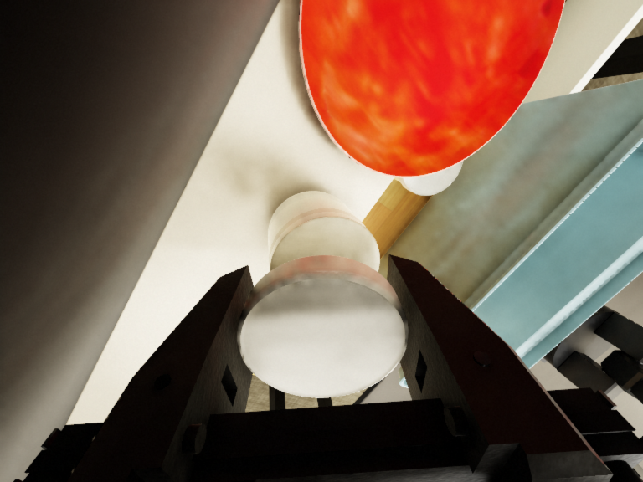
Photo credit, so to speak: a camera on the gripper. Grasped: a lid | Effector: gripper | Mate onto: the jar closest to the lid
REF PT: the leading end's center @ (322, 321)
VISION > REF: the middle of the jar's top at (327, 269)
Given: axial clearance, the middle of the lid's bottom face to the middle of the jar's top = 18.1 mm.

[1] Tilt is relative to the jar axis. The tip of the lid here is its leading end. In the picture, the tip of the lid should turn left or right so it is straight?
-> left

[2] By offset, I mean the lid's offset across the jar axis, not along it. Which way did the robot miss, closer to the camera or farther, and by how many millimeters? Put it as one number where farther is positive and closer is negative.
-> +4.3 mm

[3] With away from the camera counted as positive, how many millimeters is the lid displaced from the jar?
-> 4.3 mm

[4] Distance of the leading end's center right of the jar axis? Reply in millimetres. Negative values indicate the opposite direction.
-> -6.9

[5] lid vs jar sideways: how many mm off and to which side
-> 6.9 mm, left

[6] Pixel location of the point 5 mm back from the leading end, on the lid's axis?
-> (323, 335)

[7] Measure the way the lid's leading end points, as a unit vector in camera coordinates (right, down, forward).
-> [-0.02, -0.44, 0.90]

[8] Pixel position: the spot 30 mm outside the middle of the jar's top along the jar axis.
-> (354, 334)

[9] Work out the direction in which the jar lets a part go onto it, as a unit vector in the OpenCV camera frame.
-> [-0.20, -0.42, 0.89]

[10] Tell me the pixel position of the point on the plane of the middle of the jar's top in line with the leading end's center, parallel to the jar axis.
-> (312, 286)

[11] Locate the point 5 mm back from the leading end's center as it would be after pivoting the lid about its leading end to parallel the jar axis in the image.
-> (326, 334)

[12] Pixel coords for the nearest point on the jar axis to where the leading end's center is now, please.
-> (341, 302)
